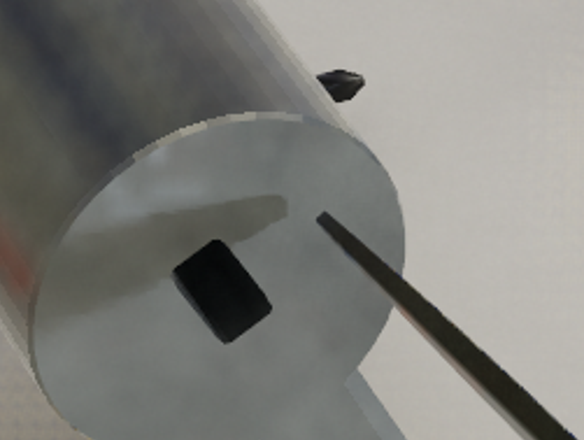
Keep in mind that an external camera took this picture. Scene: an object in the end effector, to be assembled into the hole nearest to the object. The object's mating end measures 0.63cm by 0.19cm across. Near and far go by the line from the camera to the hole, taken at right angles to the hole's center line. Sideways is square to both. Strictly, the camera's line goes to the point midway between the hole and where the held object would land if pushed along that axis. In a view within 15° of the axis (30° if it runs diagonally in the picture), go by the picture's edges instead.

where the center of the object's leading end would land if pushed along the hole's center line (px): x=303, y=192
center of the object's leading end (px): x=324, y=221

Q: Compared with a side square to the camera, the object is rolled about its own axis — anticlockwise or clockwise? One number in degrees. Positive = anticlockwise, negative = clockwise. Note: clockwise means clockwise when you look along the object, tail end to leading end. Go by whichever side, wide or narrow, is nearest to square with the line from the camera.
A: -5.5
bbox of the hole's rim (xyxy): [166, 234, 276, 347]

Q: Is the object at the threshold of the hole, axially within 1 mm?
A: no
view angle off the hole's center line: 40.9°
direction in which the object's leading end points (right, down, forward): [-0.44, -0.35, 0.82]

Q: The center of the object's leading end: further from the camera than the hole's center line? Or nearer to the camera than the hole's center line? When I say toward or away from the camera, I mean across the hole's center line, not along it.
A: nearer

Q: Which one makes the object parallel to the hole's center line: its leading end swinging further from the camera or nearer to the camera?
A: nearer

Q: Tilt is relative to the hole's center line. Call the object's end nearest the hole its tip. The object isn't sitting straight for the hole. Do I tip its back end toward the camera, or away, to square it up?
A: Away
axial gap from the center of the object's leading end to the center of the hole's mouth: 4.0 mm

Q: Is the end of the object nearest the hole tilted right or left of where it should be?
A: left

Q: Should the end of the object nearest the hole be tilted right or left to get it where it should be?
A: right
